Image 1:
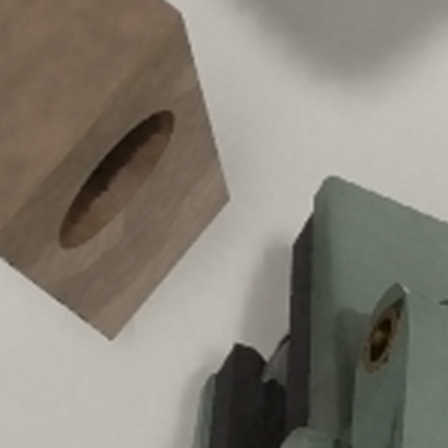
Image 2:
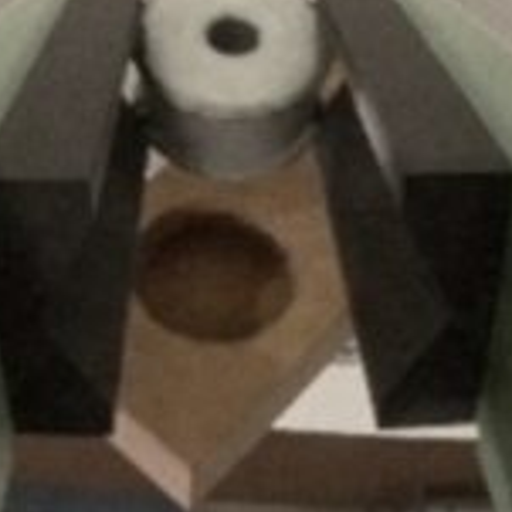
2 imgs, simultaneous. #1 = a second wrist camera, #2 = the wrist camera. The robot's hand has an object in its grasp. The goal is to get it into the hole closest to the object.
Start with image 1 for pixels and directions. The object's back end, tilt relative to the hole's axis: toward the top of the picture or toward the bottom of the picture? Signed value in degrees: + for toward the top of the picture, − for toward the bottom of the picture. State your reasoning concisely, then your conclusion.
Leading end at (306, 316)
10 mm back along its center line: (361, 361)
If it were straight, that would be at (362, 360)
The difference has a component of 1.1 px toward the bottom of the picture
At about 7.1 px/mm, that's 1.1 / 7.1 = 0.2 mm
Its back end leans asin(0.2 / 10) = 1° that way, so its leading end points toward the top of the picture
=> -1

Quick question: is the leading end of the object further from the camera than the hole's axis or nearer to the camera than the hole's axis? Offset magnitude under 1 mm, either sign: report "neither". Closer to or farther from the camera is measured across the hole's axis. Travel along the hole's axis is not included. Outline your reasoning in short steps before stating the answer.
Image 1: leading end at (306, 316), hole at (118, 180)
Image 2: leading end at (228, 105), hole at (214, 267)
Let g be the gap along the axis, d the offset away from image 1's camera, and s the offset downward in image 1
s ≈ -1.2 mm
In image 1 it looks 31.2 mm out along the axis: 0.96 g + 0.26 d = 31.2
In image 2 it looks 18.7 mm out along the axis: 0.51 g + 0.72 d - 0.47 s = 18.7
Solving: g = 31.8 mm, d = 2.7 mm
=> Further
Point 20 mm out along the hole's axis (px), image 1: (233, 270)
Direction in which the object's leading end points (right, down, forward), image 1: [-0.78, -0.63, -0.01]
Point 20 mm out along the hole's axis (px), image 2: (219, 184)
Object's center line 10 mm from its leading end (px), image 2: (232, 45)
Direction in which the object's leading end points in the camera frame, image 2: [-0.03, 0.61, 0.79]
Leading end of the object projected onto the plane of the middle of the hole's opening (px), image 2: (218, 250)
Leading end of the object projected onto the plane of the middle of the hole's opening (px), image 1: (127, 177)
